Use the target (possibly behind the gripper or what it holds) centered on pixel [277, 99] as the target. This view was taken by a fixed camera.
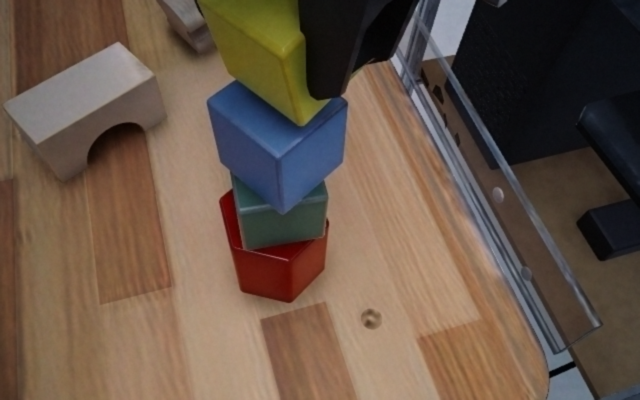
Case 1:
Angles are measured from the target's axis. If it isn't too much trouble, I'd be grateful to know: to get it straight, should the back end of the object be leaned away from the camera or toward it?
Away

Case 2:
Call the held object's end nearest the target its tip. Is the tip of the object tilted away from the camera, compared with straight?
Yes

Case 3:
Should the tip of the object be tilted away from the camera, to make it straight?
No

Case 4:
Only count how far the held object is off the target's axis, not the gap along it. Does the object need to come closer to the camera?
Yes.

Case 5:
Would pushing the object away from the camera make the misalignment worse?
Yes

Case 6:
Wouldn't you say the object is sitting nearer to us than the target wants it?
No

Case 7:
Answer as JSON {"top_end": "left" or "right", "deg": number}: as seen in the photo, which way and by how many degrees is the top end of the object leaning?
{"top_end": "left", "deg": 9.6}

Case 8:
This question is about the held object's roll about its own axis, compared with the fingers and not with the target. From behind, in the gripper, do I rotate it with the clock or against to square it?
against

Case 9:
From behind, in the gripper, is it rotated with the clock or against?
with

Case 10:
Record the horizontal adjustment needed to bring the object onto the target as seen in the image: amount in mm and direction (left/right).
6.1 mm left
